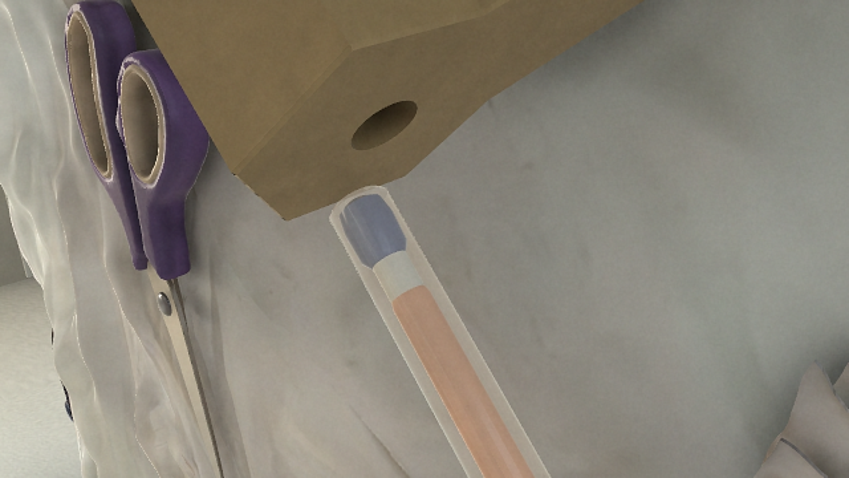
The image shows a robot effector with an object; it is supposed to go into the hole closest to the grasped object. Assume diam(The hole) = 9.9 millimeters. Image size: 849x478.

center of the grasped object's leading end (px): x=356, y=200
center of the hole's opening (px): x=384, y=126
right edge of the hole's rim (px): x=417, y=105
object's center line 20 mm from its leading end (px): x=437, y=347
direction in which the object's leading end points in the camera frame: [-0.48, -0.84, 0.26]
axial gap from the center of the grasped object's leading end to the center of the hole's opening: 8 mm
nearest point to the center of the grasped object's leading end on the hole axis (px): x=417, y=177
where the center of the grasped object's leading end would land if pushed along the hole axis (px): x=322, y=146
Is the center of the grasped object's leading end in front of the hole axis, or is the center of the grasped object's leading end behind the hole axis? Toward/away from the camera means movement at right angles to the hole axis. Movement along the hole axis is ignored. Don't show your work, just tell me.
in front
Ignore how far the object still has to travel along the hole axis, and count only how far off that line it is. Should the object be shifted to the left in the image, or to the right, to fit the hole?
It should be shifted to the right.
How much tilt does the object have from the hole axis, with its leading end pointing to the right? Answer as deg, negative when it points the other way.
3
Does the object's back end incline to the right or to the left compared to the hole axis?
left
